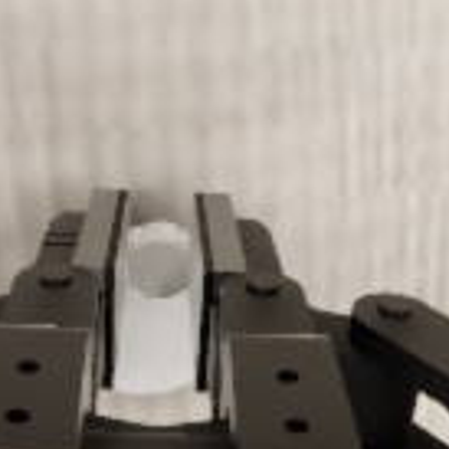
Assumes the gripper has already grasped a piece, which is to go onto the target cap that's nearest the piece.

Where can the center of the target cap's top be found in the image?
(152, 328)
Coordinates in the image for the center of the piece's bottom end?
(159, 255)
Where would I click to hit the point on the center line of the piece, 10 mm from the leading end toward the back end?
(158, 270)
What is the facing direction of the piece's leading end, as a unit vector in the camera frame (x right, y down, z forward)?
[-0.02, -0.17, 0.99]
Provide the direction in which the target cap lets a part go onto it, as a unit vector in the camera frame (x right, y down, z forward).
[-0.19, -0.34, 0.92]
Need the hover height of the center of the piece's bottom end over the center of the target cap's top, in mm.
4.7 mm
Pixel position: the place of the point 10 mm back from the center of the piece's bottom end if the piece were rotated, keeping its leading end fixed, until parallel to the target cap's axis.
(167, 278)
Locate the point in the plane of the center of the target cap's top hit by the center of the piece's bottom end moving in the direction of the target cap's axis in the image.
(156, 244)
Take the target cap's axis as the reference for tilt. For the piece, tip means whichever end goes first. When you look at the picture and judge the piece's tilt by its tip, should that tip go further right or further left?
The tip should go further left.
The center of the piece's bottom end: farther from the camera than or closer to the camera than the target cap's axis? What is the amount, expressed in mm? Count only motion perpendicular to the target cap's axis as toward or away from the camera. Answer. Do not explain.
closer, 19.5 mm
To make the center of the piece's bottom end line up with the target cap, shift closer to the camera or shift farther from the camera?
farther
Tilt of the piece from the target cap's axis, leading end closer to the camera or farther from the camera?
farther
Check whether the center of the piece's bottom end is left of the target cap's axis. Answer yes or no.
no
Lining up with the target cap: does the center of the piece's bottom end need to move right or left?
left
